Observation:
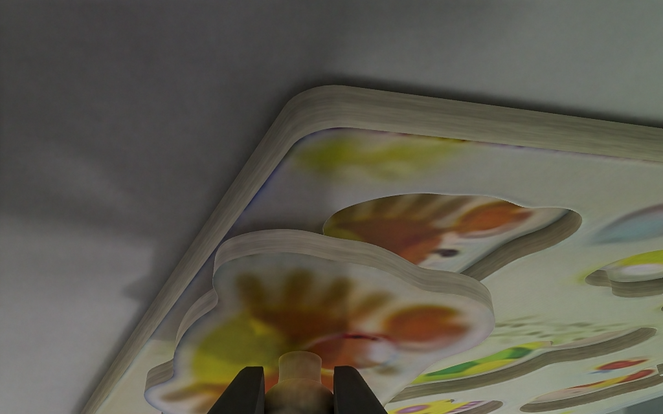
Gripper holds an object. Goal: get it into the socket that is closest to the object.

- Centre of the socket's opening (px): [395, 276]
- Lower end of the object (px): [308, 344]
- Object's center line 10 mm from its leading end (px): [307, 402]
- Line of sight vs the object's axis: 62 deg
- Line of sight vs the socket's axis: 71 deg
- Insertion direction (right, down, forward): [-0.14, -0.90, 0.42]
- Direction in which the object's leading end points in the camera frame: [-0.01, -0.78, 0.62]
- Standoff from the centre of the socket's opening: 9.7 mm
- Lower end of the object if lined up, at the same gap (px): [406, 331]
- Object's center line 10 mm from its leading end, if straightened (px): [316, 406]

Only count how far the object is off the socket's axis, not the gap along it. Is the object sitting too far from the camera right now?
No

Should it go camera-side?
No.

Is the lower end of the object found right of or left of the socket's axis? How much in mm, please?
Left, 16.1 mm

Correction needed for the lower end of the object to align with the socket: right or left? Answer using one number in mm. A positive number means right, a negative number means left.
16.1

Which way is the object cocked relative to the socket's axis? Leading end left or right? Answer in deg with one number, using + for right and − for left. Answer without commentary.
7

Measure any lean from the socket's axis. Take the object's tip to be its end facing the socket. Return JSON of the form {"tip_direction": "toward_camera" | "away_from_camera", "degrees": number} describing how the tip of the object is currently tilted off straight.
{"tip_direction": "away_from_camera", "degrees": 14}
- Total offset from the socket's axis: 16.1 mm
